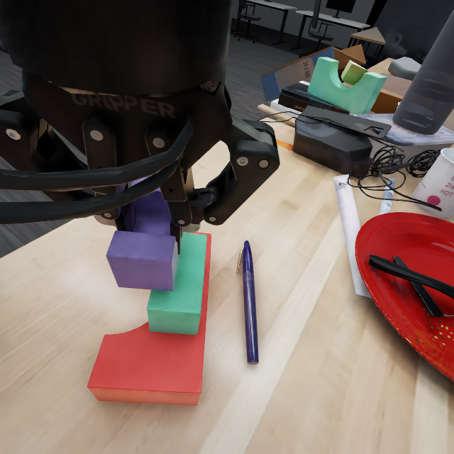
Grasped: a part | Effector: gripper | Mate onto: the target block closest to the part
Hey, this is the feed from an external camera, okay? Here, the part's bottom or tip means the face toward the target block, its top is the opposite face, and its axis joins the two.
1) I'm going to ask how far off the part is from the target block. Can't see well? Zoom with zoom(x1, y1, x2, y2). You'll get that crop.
zoom(30, 150, 220, 340)
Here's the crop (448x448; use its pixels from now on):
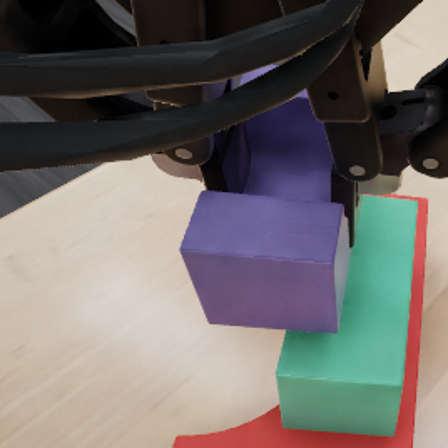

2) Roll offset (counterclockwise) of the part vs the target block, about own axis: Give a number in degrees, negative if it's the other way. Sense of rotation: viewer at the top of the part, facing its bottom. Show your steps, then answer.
Across its bottom, its midline runs from (239, 219) to (354, 229)
Matched to the target block, that would run from (239, 219) to (354, 230)
So it's rolled about 0°
So: 0

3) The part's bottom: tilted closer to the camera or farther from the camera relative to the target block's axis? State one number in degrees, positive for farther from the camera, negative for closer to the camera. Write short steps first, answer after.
Bottom at (297, 224)
30 mm back along its center line: (291, 164)
If it were straight, that would be at (293, 157)
The difference has a component of 6.7 px closer to the camera
At about 2.32 px/mm, that's 6.7 / 2.32 = 2.9 mm
Its top leans asin(2.9 / 30) = 6° that way, so its bottom points farther from the camera
So: 6

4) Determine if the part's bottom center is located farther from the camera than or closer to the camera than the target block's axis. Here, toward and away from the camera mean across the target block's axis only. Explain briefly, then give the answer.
Bottom at (297, 224), target block at (356, 274)
Gap along the axis ≈ 9.2 mm
Pushed straight on, it lands at (299, 242)
Its miss has a component of 34.6 px farther from the camera
Scale that way ≈ 2.36 px/mm
Offset = 34.6 / 2.36 = 14.7 mm
So: farther

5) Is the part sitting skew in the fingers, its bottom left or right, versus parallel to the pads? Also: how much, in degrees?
0°

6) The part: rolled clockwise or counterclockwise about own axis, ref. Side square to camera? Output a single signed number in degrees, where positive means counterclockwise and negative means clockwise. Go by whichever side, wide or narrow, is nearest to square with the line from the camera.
-15

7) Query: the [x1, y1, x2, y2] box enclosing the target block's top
[273, 188, 419, 385]

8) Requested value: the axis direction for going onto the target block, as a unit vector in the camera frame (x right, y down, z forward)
[-0.14, 0.71, 0.69]

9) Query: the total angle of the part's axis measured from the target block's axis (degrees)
6°
